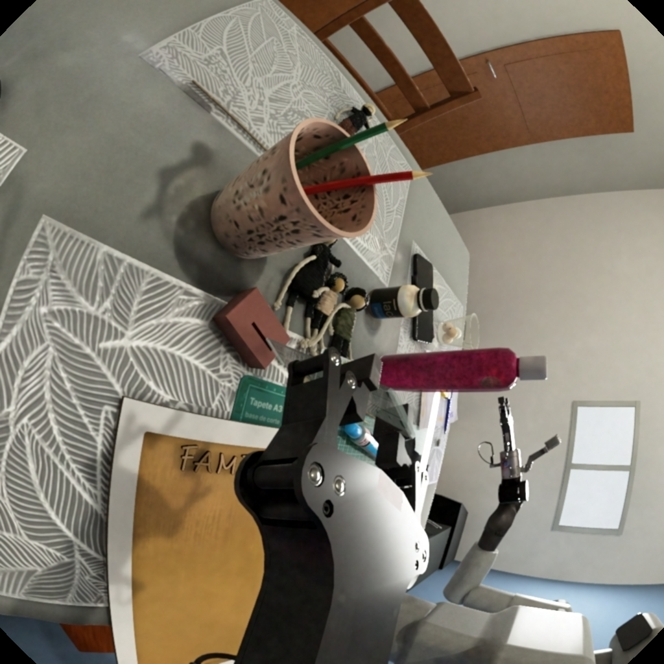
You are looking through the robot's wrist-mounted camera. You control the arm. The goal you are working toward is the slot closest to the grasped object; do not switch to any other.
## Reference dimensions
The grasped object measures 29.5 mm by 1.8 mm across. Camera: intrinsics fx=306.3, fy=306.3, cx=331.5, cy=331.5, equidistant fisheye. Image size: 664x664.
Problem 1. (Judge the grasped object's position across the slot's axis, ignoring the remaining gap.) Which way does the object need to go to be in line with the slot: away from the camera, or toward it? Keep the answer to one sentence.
It needs to go toward the camera.
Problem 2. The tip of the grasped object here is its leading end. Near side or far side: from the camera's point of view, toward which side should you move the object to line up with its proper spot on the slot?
Near side
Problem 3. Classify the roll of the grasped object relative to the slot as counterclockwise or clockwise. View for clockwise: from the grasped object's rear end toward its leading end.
Clockwise
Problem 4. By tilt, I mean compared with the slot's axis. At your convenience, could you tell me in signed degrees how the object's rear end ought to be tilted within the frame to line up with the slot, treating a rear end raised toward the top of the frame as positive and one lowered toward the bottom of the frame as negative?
+8°
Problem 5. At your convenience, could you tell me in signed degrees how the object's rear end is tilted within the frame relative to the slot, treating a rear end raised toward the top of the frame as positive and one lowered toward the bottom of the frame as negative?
-8°
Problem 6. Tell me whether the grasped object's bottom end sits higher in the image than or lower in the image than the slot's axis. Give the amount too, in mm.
Lower, 13 mm
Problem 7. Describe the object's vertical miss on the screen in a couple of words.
Too far down
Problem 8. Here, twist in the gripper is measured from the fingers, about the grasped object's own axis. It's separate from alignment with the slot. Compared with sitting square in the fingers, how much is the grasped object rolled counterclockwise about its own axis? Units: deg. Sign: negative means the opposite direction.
-8
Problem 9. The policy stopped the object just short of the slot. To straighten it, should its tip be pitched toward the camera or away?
Its tip should be pitched toward the camera.
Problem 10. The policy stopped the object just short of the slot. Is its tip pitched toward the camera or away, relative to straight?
Its tip is pitched away from the camera.
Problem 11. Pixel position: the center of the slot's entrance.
[262, 336]
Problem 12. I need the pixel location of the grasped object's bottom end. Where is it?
[274, 351]
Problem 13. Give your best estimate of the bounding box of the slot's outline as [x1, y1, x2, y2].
[251, 321, 273, 351]
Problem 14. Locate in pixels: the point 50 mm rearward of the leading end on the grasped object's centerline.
[296, 363]
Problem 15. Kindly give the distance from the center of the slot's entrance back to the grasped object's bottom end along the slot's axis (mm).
3 mm
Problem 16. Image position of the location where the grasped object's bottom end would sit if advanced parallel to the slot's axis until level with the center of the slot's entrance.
[272, 351]
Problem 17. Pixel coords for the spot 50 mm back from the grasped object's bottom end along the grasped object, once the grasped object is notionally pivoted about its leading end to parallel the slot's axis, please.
[314, 353]
